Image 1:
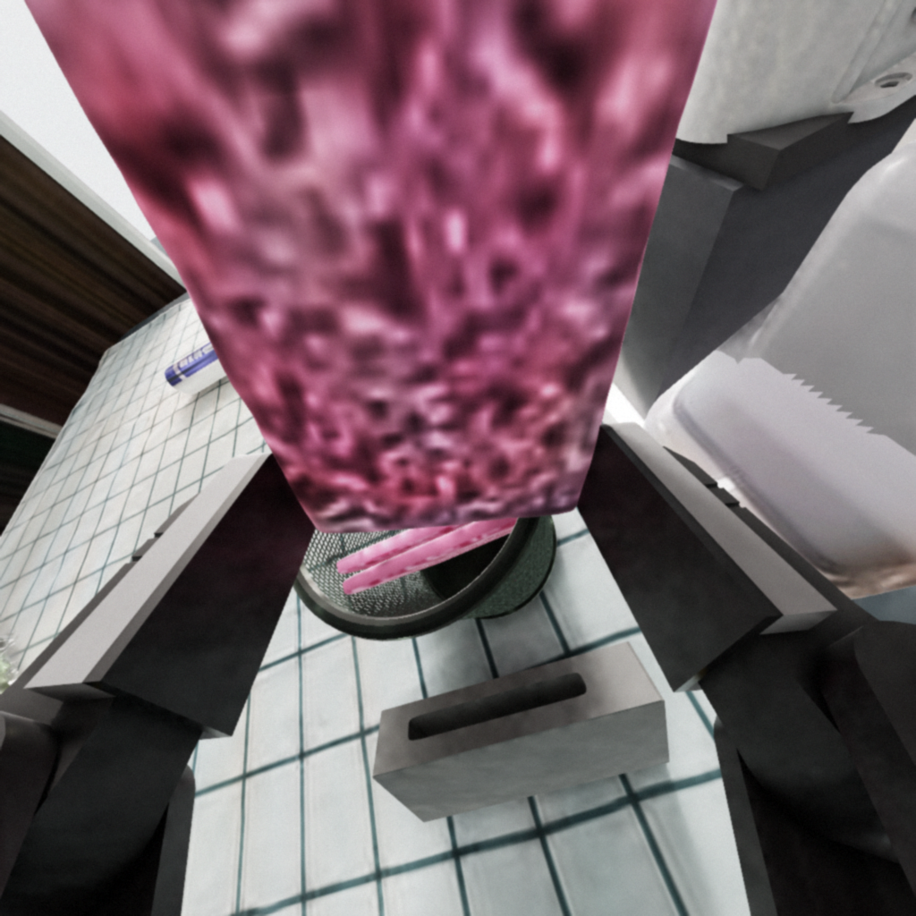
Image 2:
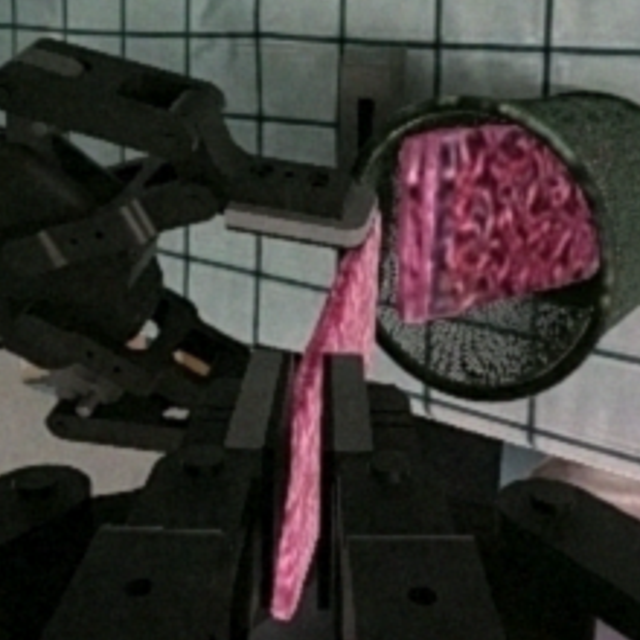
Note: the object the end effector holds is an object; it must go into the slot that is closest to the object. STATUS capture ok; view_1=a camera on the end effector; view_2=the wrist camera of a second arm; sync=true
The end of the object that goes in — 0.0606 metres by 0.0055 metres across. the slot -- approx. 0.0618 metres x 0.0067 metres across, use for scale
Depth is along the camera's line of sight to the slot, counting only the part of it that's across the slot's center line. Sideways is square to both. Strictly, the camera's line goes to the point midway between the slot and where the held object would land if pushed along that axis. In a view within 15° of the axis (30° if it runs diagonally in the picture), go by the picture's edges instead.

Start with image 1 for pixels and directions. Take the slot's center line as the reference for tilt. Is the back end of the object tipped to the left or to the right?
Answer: right

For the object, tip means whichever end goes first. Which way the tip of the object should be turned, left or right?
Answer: It should be turned to the right.

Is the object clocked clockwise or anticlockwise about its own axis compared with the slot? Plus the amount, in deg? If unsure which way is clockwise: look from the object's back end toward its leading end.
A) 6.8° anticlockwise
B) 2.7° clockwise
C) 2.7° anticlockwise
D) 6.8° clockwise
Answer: B

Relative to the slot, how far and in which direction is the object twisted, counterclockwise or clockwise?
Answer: It's twisted 2.7° clockwise.

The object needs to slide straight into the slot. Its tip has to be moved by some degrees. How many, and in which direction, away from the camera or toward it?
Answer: 16.2 degrees, toward the camera.
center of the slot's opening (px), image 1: [493, 706]
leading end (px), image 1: [449, 520]
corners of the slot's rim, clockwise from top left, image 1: [408, 718], [579, 670], [588, 693], [407, 742]
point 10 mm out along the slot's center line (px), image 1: [485, 691]
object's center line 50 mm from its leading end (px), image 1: [417, 266]
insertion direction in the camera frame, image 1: [0.33, 0.85, 0.42]
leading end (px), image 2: [369, 287]
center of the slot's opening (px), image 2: [363, 178]
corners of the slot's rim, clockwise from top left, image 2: [356, 97], [375, 97], [370, 255], [352, 255]
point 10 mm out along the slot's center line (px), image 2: [363, 186]
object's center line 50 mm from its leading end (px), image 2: [326, 407]
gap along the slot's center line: 74.6 mm
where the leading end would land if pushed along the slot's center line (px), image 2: [370, 208]
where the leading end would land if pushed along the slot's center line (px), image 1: [525, 686]
